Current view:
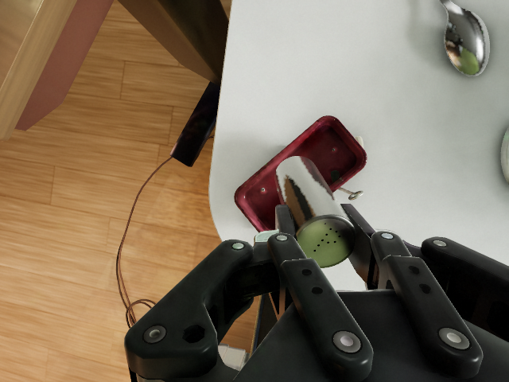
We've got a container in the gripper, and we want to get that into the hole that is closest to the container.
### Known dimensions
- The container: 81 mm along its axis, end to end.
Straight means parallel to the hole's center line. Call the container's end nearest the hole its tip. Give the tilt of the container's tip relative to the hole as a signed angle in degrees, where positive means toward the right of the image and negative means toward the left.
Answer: -11°
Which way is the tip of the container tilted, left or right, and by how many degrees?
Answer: Left, 11 degrees
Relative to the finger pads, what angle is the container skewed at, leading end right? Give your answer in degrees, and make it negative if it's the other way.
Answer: -2
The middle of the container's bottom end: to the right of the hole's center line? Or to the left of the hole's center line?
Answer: left
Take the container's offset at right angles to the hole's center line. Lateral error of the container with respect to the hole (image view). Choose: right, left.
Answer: Left
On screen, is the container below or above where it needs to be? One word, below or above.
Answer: above
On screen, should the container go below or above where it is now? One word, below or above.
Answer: below
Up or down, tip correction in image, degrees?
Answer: Down 24°
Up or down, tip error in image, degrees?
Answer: Up 24°
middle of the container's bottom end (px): (295, 176)
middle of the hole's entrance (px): (298, 178)
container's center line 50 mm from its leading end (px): (310, 210)
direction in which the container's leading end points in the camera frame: [-0.05, -0.44, 0.90]
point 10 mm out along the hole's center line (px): (298, 178)
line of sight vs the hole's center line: 1°
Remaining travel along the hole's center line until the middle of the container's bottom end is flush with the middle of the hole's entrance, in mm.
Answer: Hard to tell from nearly end-on: probably 4 to 28 mm. A look from the side would settle it.
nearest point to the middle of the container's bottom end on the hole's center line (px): (298, 178)
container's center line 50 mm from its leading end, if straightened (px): (294, 175)
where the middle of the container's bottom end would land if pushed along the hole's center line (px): (296, 176)
